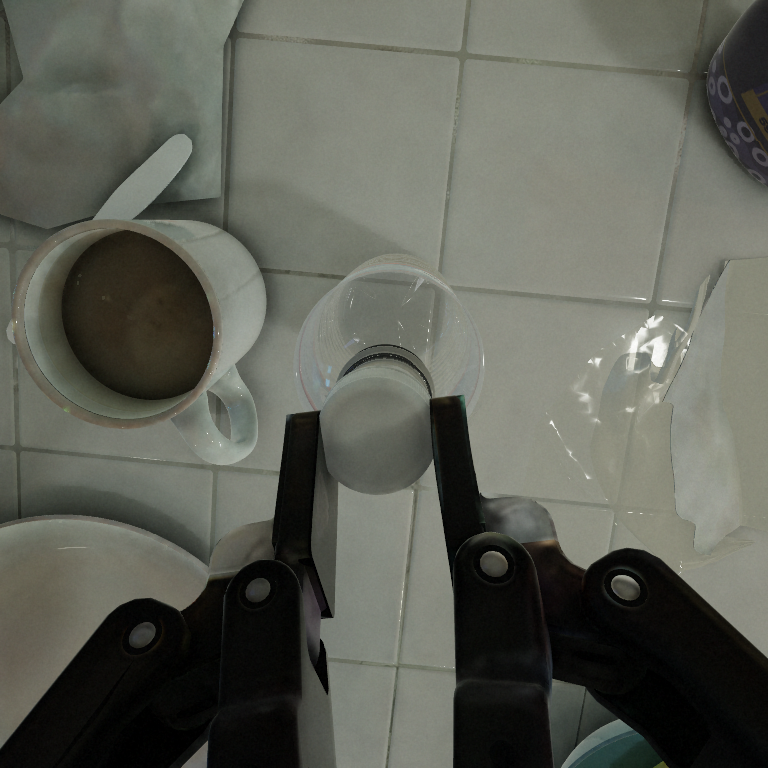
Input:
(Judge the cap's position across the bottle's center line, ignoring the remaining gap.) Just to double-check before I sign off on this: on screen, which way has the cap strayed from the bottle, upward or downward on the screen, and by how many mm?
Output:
Upward, 3.1 mm
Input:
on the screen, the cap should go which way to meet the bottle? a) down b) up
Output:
a
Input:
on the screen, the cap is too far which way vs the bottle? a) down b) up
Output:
b
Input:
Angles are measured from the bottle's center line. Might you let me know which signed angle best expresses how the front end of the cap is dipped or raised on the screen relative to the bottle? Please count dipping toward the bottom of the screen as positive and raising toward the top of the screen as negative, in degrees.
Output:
+2°
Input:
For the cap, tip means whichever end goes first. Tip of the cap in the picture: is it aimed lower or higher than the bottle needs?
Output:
lower
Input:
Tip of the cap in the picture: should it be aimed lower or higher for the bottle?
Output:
higher
